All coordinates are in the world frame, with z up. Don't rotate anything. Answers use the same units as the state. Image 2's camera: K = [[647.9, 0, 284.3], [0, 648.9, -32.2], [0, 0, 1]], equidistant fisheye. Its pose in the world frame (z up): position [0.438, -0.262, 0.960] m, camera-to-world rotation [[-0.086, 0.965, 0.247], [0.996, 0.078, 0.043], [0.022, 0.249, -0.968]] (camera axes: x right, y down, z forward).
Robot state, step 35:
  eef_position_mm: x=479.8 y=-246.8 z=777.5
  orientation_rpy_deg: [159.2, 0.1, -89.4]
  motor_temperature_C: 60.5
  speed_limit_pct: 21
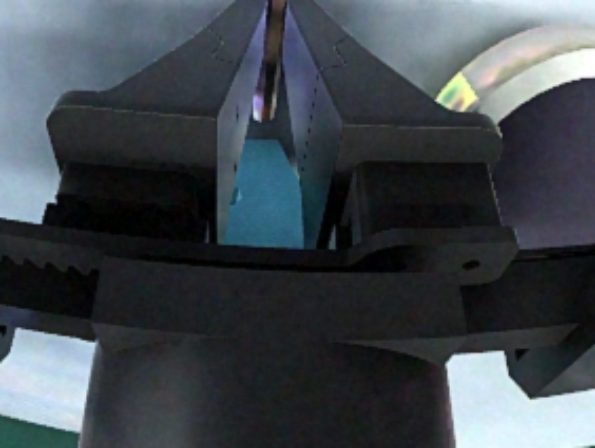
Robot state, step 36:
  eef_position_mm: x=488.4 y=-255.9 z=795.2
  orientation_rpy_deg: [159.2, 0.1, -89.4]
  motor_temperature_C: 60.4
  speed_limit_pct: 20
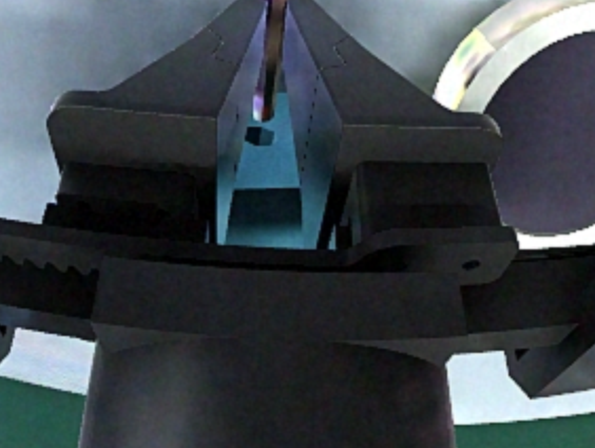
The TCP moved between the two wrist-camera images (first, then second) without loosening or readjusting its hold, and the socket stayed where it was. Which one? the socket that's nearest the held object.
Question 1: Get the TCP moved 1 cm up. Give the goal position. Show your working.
Now at x=488.4 y=-255.9 z=795.2
Move by x=0.0 y=0.0 z=10.0
x: 488.4 + 0.0 = 488.4
y: -255.9 + 0.0 = -255.9
z: 795.2 + 10.0 = 805.2
Answer: x=488.4 y=-255.9 z=805.2
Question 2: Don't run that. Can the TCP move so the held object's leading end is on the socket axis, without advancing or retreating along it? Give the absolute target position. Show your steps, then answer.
Now at x=488.4 y=-255.9 z=795.2
Move by x=0.0 y=-0.2 z=-0.2
x: 488.4 + 0.0 = 488.4
y: -255.9 - 0.2 = -256.1
z: 795.2 - 0.2 = 795.0
Answer: x=488.4 y=-256.1 z=795.0
